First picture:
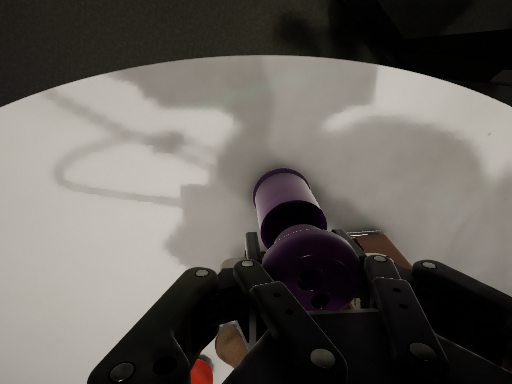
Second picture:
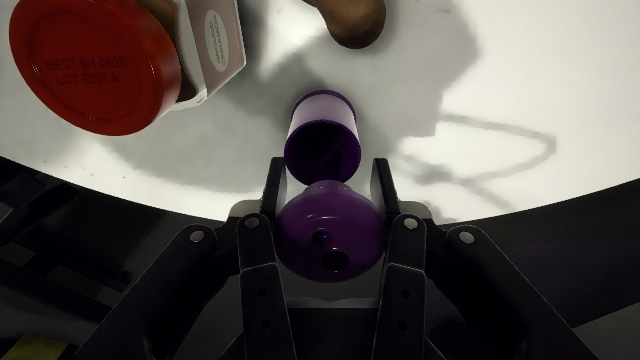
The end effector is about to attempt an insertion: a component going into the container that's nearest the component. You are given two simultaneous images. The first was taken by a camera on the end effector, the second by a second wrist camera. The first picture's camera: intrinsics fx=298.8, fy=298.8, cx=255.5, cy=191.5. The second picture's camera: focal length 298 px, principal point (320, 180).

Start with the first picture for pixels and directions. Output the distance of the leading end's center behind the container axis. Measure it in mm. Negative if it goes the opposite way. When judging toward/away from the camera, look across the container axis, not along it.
-10.0
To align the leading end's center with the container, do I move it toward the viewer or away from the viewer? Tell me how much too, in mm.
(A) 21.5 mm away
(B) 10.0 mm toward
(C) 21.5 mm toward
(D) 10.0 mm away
D
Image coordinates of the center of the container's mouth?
(294, 230)
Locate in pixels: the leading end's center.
(300, 248)
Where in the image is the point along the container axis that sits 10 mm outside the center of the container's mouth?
(297, 239)
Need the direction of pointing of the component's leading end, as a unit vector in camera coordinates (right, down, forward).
[-0.05, -0.41, 0.91]
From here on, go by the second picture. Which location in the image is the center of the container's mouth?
(322, 156)
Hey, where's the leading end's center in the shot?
(328, 206)
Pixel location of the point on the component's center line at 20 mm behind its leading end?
(329, 234)
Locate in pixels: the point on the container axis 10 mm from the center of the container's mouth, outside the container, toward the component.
(322, 165)
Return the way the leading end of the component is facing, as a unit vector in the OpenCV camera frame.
[0.00, -0.53, 0.85]
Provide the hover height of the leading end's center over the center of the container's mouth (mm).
32.7 mm
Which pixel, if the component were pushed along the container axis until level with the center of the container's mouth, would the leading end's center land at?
(328, 171)
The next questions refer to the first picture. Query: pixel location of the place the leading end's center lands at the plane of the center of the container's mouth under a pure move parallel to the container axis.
(289, 217)
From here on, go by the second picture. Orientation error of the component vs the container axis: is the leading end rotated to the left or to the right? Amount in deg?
Left, 1°
